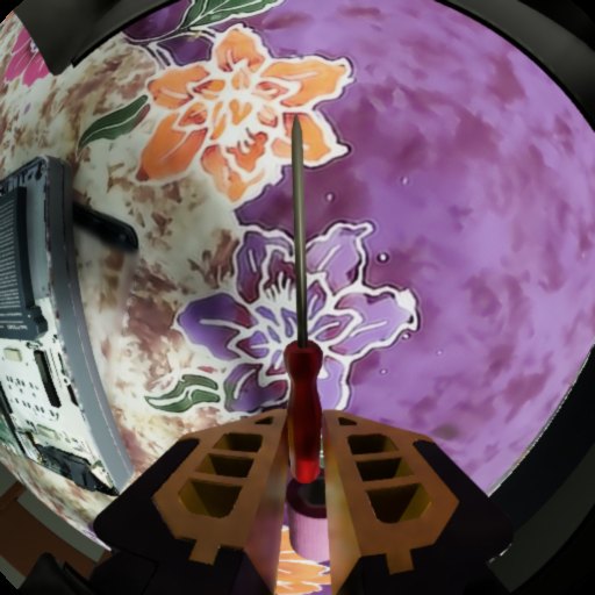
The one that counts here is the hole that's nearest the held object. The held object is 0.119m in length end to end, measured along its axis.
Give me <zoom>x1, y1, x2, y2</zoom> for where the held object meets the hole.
<zoom>230, 390, 360, 520</zoom>
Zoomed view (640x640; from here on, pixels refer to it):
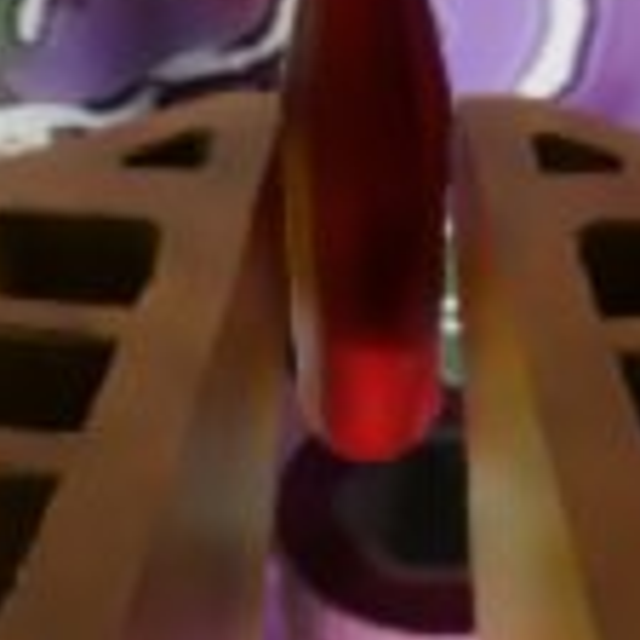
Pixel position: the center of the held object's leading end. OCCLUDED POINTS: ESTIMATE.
(371, 427)
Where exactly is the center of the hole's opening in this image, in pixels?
(449, 501)
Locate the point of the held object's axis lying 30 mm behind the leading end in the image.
(365, 158)
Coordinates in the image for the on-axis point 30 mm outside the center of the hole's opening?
(461, 229)
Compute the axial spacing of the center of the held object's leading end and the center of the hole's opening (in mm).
6.1 mm
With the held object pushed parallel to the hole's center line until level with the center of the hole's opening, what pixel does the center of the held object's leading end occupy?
(371, 474)
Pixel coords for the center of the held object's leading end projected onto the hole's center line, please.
(452, 454)
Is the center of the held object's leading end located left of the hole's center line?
Yes
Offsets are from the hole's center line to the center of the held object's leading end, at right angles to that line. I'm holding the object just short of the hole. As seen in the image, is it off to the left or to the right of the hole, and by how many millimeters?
To the left, 6.3 mm
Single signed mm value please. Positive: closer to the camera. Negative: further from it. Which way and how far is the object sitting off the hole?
-2.9
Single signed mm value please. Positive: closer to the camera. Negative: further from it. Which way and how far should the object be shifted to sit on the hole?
2.9
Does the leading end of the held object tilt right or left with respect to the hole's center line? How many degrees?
0 degrees
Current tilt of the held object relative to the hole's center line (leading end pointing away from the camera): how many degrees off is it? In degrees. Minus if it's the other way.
5
